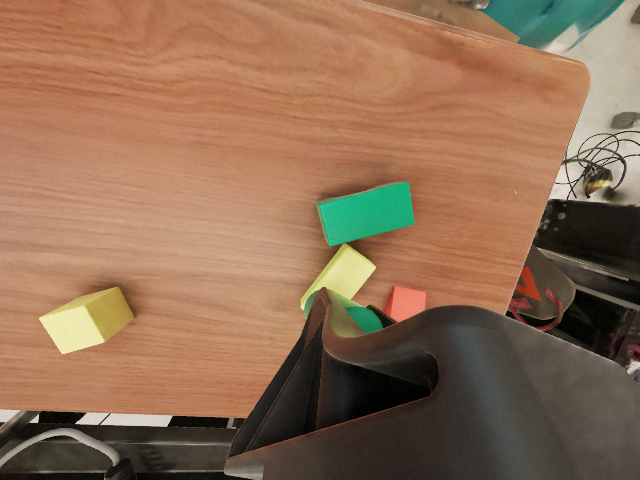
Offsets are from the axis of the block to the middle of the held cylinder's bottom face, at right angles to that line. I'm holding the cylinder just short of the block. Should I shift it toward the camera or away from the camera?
I should shift it toward the camera.
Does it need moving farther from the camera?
No.
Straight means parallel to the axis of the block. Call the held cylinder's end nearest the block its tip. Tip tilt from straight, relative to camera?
13.2° away from the camera.
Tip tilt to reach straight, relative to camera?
13.2° toward the camera.
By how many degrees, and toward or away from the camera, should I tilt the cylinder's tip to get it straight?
13.2 degrees, toward the camera.
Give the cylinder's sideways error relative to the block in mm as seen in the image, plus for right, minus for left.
-15 mm
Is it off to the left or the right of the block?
left
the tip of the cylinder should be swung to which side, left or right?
right
